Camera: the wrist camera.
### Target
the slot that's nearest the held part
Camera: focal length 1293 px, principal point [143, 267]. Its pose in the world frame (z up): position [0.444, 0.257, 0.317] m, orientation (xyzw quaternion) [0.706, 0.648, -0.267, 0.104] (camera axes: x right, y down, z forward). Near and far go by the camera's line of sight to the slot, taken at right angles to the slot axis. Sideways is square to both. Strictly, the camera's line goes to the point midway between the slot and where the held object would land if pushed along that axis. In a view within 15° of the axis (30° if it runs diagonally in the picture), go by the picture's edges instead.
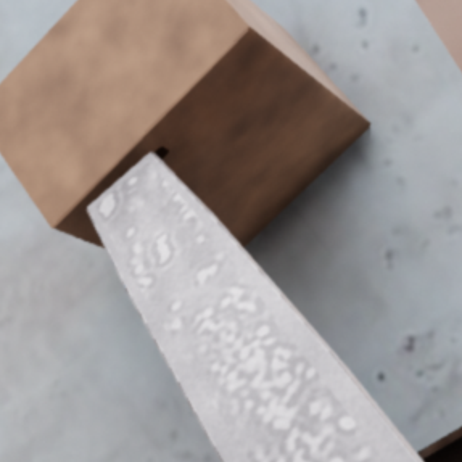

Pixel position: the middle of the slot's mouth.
[130, 183]
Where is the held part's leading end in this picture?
[122, 183]
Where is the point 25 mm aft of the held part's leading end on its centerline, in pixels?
[164, 243]
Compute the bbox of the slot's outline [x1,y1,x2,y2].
[91, 145, 170, 220]
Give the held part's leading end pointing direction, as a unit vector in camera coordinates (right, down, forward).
[-0.36, -0.54, 0.76]
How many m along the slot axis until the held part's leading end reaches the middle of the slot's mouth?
0.0033 m
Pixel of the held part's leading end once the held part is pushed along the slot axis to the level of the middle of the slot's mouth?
[114, 173]
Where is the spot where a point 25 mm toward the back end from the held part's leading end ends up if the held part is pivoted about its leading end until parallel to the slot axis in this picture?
[182, 264]
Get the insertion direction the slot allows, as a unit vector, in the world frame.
[-0.82, -0.58, 0.00]
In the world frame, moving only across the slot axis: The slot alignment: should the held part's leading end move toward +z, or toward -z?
-z
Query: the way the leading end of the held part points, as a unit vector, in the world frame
[-0.71, -0.61, -0.35]
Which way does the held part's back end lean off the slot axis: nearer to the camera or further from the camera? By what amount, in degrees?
21 deg nearer
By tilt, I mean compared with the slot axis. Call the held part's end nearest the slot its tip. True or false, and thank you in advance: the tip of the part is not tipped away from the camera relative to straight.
False
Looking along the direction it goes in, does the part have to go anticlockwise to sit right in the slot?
Yes
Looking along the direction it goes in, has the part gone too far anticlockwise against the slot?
No
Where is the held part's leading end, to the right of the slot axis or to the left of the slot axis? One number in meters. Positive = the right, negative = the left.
-0.0016
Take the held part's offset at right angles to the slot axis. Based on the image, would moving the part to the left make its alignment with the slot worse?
Yes
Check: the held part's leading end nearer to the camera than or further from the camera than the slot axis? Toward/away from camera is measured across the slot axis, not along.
nearer
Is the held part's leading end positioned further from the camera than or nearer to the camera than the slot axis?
nearer
